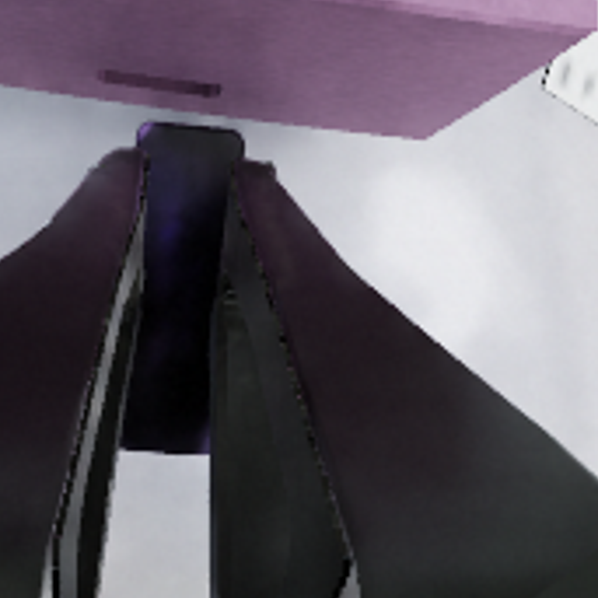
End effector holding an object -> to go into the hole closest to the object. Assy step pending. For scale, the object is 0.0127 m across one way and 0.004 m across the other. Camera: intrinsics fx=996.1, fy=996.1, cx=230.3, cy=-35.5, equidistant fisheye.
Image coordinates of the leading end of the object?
(191, 125)
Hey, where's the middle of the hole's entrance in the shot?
(158, 83)
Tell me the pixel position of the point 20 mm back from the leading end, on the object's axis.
(175, 295)
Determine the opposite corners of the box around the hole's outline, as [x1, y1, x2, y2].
[95, 68, 224, 98]
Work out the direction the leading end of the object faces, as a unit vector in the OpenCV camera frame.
[0.09, -0.97, 0.22]
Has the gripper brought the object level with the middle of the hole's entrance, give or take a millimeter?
no
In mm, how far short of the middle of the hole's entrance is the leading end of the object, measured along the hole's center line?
4.0 mm
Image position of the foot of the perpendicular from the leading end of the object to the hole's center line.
(154, 117)
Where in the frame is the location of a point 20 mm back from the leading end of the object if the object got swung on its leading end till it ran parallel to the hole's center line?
(173, 296)
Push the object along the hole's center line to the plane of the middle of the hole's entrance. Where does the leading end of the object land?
(195, 92)
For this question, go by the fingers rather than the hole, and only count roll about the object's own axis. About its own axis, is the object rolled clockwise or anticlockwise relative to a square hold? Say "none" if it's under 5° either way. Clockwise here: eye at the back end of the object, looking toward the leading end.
none
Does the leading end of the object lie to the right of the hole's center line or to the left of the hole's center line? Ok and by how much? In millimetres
right, 4.4 mm
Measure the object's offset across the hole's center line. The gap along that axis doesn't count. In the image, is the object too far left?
No
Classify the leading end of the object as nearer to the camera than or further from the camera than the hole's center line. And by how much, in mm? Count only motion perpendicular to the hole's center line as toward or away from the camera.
further, 1.8 mm
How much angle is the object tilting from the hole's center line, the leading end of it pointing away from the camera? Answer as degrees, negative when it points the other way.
-9
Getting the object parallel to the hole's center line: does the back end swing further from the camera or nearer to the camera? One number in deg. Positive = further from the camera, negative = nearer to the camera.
-9
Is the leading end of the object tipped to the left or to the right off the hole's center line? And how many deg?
left, 1°
